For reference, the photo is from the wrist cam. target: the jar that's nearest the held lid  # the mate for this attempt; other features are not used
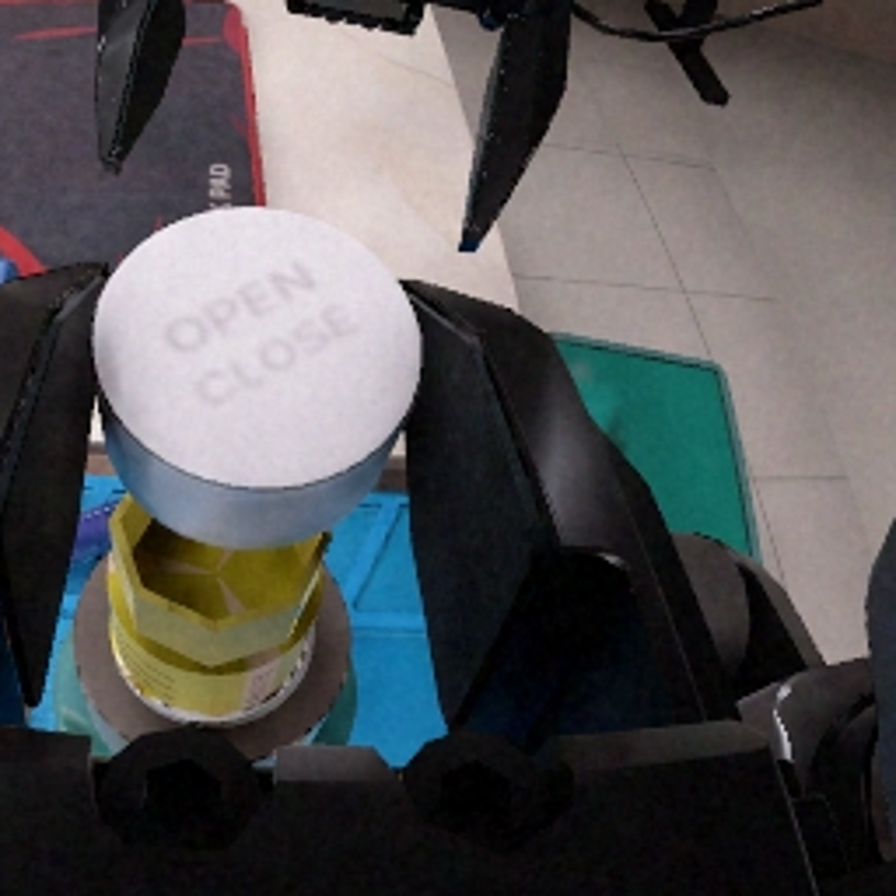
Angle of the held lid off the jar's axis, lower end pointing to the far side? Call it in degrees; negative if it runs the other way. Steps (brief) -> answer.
Lower end at [247, 411]
10 mm back along its center line: [254, 368]
If it were straight, that would be at [254, 357]
The difference has a component of 10.5 px to the near side
At about 7.12 px/mm, that's 10.5 / 7.12 = 1.5 mm
Its top leans asin(1.5 / 10) = 9° that way, so its lower end points to the far side
Answer: 9

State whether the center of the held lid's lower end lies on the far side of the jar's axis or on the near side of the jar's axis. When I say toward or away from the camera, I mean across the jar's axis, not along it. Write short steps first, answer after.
Lower end at [247, 411], jar at [220, 527]
Gap along the axis ≈ 21.7 mm
Pushed straight on, it lands at [235, 502]
Its miss has a component of 26.6 px to the far side
Scale that way ≈ 6.33 px/mm
Offset = 26.6 / 6.33 = 4.2 mm
Answer: Far side
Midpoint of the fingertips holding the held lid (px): [253, 286]
